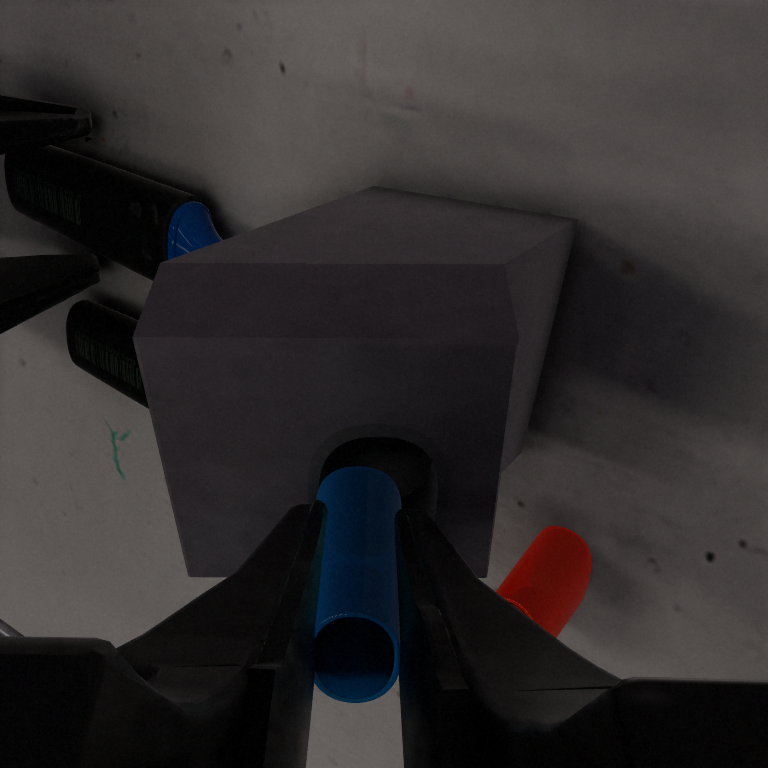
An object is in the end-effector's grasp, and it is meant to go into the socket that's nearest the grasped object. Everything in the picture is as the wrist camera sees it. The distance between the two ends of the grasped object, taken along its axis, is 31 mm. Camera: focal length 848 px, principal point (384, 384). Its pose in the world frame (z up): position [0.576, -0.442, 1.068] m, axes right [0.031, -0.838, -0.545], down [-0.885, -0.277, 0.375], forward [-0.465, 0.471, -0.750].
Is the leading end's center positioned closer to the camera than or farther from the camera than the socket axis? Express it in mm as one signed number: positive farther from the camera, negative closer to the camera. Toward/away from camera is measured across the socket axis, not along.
4
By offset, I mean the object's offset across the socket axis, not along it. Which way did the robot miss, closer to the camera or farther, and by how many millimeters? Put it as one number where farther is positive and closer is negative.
+4 mm
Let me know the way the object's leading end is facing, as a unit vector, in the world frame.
[0.21, 0.54, -0.82]
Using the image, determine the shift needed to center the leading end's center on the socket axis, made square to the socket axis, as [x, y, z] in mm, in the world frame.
[3.8, -3.4, -1.3]
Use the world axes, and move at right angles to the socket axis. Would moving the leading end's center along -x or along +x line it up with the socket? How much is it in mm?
4 mm +x
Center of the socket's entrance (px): (378, 500)
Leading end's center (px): (358, 516)
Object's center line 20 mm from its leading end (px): (355, 605)
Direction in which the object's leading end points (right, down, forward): [0.00, -0.64, 0.77]
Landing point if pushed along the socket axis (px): (358, 513)
